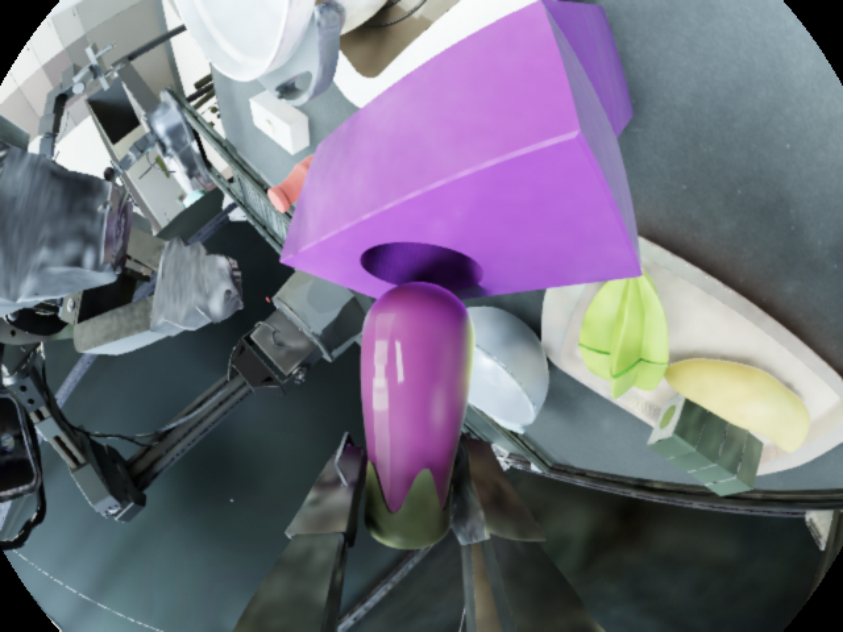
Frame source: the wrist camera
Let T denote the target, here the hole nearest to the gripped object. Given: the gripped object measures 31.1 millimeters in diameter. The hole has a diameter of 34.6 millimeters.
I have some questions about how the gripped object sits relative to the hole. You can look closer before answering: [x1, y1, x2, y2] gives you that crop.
[130, 90, 620, 580]
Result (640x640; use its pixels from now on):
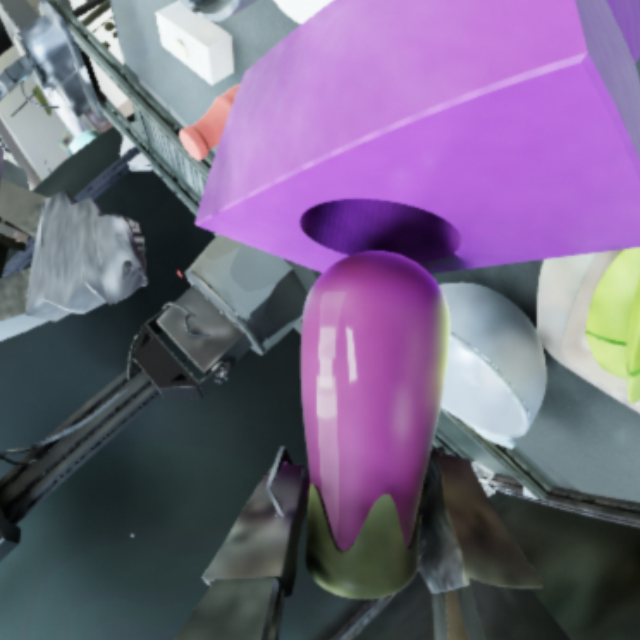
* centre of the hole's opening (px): [380, 235]
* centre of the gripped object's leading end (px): [380, 254]
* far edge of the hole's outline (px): [377, 260]
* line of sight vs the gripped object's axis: 71 degrees
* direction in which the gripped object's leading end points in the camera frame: [0.06, -0.97, 0.24]
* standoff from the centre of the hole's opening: 3 mm
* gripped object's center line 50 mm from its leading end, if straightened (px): [350, 484]
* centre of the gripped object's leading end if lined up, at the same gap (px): [378, 247]
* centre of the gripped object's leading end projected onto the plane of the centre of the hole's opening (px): [381, 243]
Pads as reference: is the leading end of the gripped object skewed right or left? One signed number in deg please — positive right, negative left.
+1
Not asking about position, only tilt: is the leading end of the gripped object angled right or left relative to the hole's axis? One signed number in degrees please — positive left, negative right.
+4
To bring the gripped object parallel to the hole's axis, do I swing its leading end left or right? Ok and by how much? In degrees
right, 4 degrees
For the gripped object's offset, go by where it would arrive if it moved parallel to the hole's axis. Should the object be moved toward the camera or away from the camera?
toward the camera
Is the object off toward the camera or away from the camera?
away from the camera
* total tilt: 4 degrees
